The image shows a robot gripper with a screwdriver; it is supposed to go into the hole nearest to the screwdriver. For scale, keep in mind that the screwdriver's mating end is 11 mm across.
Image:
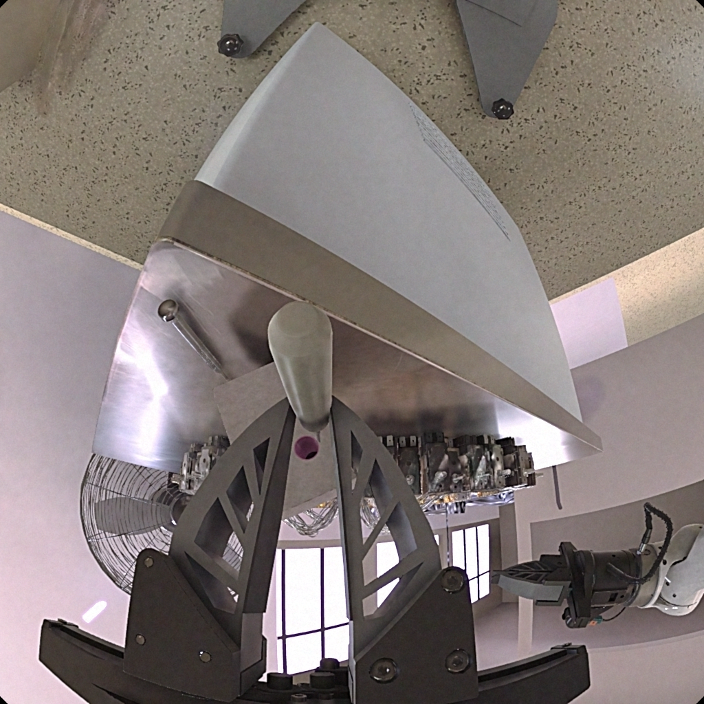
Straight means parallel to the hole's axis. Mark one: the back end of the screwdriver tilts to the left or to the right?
right
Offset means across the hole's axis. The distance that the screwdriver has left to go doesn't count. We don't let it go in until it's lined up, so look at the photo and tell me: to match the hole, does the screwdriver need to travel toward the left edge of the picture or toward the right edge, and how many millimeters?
Toward the left edge, 7.7 mm
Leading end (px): [318, 441]
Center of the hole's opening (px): [306, 447]
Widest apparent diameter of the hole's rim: 23 px
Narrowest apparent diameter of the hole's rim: 23 px
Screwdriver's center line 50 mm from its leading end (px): [312, 405]
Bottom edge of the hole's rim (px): [306, 459]
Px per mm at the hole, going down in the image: 1.9
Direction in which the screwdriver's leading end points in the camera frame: [-0.05, 0.48, 0.88]
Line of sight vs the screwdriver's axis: 14 degrees
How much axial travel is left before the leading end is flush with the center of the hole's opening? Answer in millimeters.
Unclear when looking along the axis: about 11 to 29 mm. A side view would settle it.
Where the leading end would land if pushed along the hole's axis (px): [321, 448]
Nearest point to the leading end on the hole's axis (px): [302, 441]
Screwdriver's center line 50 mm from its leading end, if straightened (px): [304, 406]
